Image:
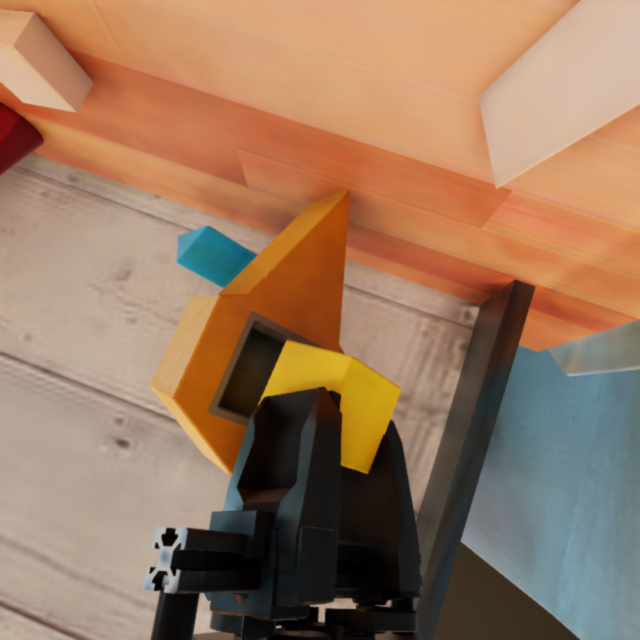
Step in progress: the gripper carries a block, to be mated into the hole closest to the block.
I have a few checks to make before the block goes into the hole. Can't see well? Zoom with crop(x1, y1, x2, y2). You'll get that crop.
crop(180, 240, 440, 500)
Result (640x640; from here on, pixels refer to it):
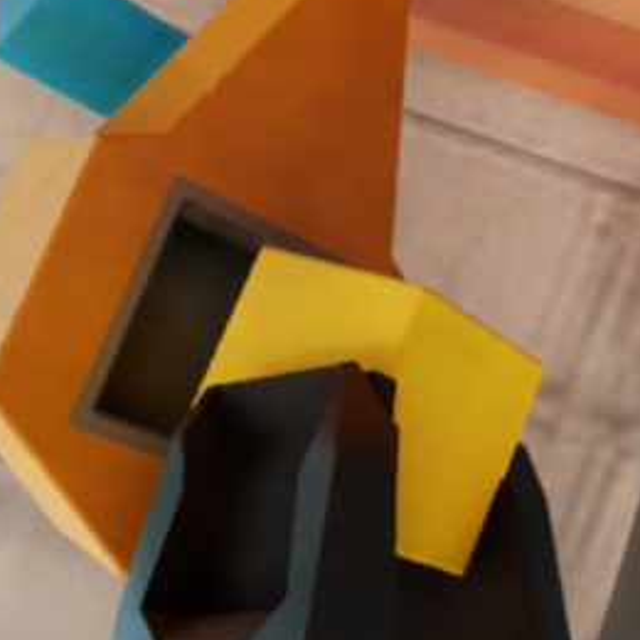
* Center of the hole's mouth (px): (232,342)
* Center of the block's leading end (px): (287,379)
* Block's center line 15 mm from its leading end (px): (365,408)
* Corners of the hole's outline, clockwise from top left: (183,195), (352,283), (277,480), (90,413)
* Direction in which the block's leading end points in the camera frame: [-0.71, -0.13, 0.69]
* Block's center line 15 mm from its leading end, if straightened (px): (350,398)
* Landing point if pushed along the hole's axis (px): (227,360)
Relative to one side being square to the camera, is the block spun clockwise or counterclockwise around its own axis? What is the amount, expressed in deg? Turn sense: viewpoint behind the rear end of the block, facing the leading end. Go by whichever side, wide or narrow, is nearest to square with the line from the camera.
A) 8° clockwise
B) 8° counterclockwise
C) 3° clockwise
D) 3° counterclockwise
C
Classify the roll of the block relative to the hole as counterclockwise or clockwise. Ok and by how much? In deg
1° clockwise
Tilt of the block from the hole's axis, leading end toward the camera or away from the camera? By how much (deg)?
12° toward
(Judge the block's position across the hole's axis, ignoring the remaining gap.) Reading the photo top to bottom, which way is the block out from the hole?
Toward the bottom
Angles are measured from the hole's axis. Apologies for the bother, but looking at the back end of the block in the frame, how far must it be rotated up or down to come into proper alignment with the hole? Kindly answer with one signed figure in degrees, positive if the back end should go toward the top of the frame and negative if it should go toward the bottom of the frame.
+3°
